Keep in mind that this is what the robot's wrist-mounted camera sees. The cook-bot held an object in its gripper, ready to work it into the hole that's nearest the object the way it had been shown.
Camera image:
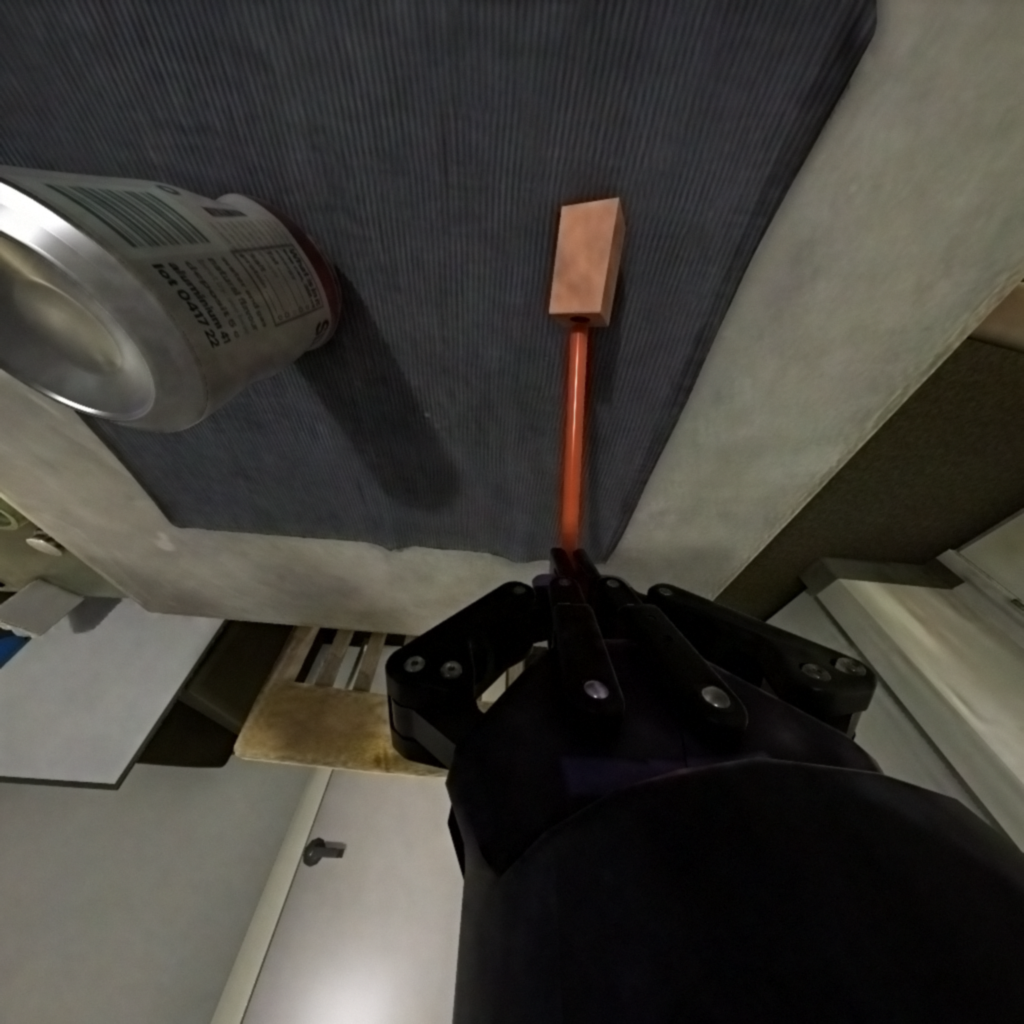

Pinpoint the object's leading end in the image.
(579, 327)
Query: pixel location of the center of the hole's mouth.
(579, 319)
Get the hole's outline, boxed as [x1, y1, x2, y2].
[569, 316, 590, 322]
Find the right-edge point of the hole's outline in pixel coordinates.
(590, 320)
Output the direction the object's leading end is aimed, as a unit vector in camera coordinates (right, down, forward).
[0.03, -0.99, -0.12]
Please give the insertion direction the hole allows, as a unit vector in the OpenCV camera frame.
[0.10, -0.95, -0.30]
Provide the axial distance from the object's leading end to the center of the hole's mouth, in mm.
1
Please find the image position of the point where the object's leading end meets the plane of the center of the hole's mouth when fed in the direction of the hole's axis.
(579, 324)
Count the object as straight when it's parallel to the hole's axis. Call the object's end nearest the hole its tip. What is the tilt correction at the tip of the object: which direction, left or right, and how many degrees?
Right, 6°
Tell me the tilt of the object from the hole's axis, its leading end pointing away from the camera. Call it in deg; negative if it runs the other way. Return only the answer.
10
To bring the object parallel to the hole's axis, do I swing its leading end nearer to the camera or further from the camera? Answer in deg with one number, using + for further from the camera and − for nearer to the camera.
-10
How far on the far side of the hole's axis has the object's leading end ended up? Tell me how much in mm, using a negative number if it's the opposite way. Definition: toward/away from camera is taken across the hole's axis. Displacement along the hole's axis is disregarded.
7
